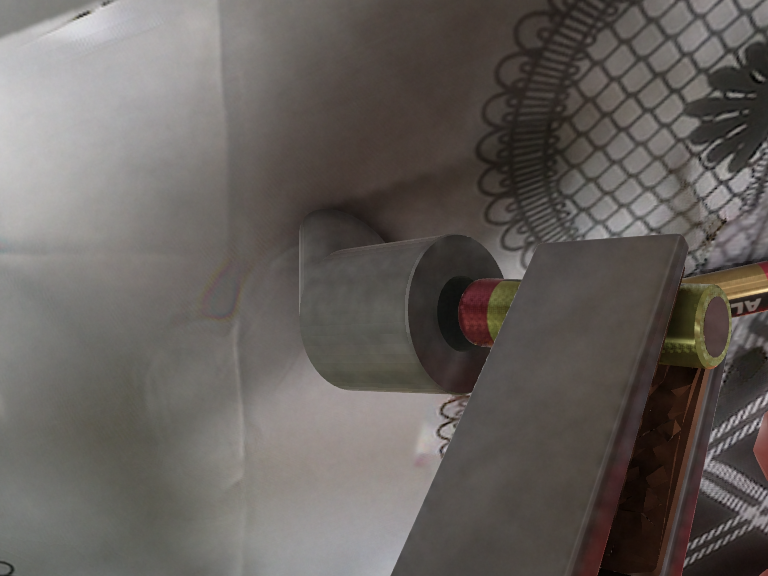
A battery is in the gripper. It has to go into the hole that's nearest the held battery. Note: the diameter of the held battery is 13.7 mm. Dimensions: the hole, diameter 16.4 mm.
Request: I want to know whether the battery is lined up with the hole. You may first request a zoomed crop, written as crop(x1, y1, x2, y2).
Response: crop(380, 220, 530, 370)
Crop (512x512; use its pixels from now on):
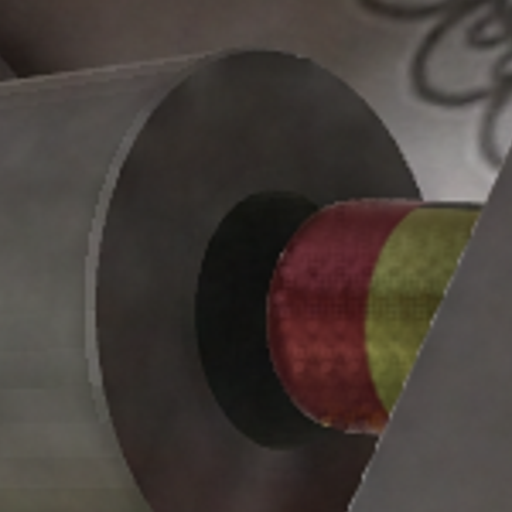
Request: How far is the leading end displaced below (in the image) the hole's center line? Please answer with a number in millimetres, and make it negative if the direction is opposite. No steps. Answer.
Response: 0
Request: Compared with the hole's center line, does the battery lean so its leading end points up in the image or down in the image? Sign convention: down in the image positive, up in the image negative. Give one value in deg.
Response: -5
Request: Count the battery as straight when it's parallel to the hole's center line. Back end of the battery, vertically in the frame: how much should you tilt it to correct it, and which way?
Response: 5°, up
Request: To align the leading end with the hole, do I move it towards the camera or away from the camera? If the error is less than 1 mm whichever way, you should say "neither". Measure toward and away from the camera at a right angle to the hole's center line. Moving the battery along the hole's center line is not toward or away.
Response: Away
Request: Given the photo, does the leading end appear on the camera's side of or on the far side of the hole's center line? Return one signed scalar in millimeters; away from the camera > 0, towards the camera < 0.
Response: -5
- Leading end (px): [311, 312]
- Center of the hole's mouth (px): [282, 319]
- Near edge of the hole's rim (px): [195, 324]
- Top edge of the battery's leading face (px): [312, 212]
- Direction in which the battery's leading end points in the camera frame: [-0.72, -0.03, 0.70]
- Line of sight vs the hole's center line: 50 deg
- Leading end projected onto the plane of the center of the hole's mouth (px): [225, 317]
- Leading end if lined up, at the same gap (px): [367, 315]
